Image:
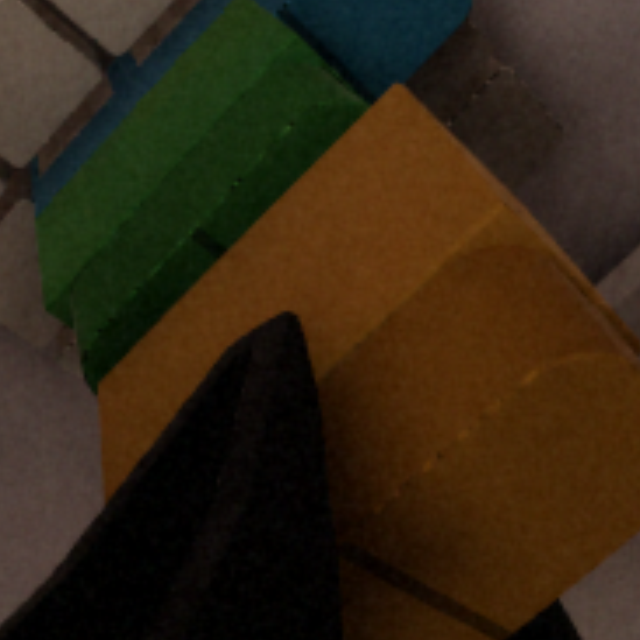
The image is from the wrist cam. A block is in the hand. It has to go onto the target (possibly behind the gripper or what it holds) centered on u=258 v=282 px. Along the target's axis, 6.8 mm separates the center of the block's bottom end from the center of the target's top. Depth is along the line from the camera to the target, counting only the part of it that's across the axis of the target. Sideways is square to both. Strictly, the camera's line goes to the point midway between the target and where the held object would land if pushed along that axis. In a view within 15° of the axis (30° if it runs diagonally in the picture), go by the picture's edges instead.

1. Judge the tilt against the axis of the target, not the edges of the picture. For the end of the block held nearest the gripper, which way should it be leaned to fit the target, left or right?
right
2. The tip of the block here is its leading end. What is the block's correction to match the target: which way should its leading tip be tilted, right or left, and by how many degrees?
Left, 6 degrees
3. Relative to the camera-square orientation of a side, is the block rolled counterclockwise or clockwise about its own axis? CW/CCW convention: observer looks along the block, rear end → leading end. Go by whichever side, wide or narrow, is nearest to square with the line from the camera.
counterclockwise
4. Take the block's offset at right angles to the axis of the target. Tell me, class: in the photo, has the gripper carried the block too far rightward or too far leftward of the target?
It has carried it too far rightward.
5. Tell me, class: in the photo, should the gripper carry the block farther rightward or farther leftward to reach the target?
It should carry it farther leftward.
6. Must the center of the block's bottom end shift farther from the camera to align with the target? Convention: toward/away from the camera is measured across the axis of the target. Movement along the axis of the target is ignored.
no
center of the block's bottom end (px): (310, 298)
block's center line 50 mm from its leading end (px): (409, 544)
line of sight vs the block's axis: 33 degrees
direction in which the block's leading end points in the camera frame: [-0.20, -0.48, 0.85]
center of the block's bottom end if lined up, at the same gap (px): (270, 303)
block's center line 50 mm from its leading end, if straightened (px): (452, 522)
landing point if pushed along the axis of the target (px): (297, 277)
